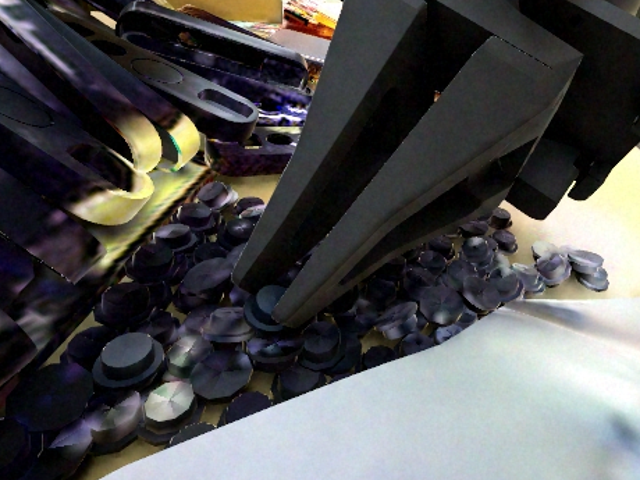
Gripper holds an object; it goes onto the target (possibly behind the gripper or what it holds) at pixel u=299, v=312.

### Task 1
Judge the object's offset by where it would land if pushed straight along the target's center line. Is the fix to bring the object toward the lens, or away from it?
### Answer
Away from the lens, 5.3 mm.

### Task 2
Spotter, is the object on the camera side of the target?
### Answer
Yes

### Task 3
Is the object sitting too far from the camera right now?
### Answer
No

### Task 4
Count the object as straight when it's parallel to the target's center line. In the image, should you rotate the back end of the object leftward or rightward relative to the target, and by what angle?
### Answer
Leftward, 13.7°

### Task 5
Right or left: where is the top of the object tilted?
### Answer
right

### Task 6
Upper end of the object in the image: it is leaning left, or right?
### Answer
right

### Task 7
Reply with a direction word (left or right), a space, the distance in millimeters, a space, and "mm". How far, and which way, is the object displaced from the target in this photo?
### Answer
left 7.3 mm

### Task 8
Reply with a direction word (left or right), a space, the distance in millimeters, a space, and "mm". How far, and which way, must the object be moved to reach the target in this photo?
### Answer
right 7.3 mm

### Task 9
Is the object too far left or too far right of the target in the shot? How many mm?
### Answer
Left, 7.3 mm

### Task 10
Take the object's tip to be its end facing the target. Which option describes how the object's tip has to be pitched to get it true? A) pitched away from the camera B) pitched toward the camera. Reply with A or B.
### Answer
B

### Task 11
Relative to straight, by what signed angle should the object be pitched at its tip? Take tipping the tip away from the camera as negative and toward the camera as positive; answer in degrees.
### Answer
+4.8°

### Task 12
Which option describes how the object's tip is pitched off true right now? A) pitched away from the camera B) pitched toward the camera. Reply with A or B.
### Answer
A
